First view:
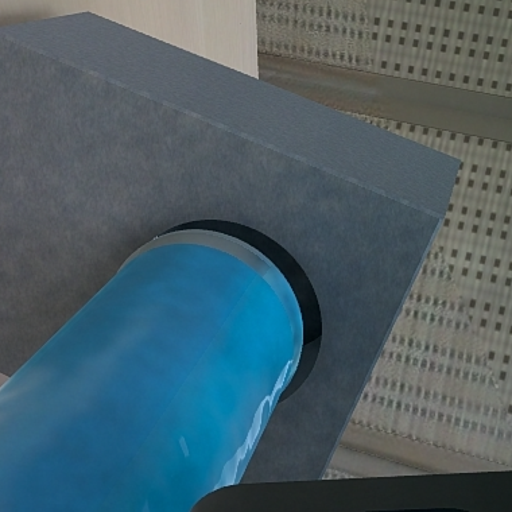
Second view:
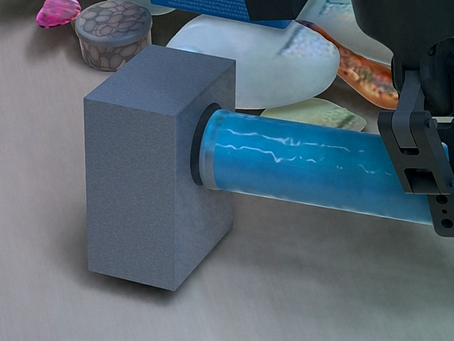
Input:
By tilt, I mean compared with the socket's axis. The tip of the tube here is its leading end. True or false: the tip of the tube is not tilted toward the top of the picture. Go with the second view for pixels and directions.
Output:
True
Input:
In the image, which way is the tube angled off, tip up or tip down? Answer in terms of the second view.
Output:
Tip down
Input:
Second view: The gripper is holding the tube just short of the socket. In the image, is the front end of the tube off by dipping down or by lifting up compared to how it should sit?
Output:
down
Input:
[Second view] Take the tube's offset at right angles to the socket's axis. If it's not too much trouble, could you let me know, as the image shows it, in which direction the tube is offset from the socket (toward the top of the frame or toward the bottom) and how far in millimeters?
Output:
Toward the bottom of the frame, 1.8 mm
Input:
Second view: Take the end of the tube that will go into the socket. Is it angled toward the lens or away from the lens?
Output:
Toward the lens
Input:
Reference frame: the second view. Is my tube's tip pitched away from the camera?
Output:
No.
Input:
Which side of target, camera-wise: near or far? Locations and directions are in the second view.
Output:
Far.
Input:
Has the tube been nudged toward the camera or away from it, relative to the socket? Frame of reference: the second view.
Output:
Away from it
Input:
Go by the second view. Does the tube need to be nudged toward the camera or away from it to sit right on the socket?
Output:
Toward it
